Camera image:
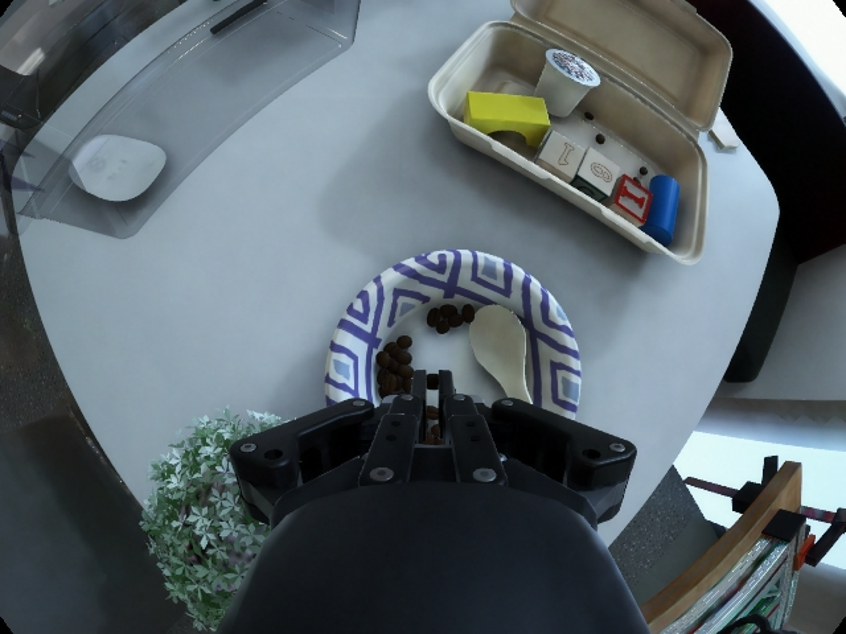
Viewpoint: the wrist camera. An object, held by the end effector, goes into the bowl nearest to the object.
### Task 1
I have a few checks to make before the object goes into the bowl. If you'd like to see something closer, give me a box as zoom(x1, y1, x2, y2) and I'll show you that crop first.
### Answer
zoom(210, 50, 670, 510)
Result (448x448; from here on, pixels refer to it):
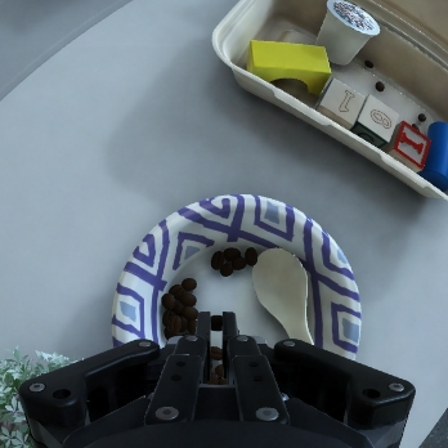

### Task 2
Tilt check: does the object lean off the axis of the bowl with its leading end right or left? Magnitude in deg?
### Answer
Hard to tell from this view: probably between 6 degrees left and 29 degrees right. A closer look or another angle would help.

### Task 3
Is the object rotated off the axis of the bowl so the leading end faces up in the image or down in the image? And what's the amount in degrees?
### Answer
Hard to tell from this view: probably between 40 degrees up and 6 degrees up. I'd look again from closer, or from another side.

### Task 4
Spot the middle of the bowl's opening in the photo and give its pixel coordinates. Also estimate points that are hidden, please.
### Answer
(246, 322)

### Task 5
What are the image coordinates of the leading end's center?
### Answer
(216, 322)

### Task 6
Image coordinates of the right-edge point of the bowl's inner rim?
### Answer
(351, 318)

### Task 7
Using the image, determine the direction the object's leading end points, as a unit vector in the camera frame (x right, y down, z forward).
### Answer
[-0.05, -0.14, 0.99]

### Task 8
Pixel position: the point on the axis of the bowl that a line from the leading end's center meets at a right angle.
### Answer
(249, 322)

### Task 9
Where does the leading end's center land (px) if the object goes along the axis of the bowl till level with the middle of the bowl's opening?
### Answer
(215, 321)

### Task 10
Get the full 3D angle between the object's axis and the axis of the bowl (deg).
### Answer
16 degrees
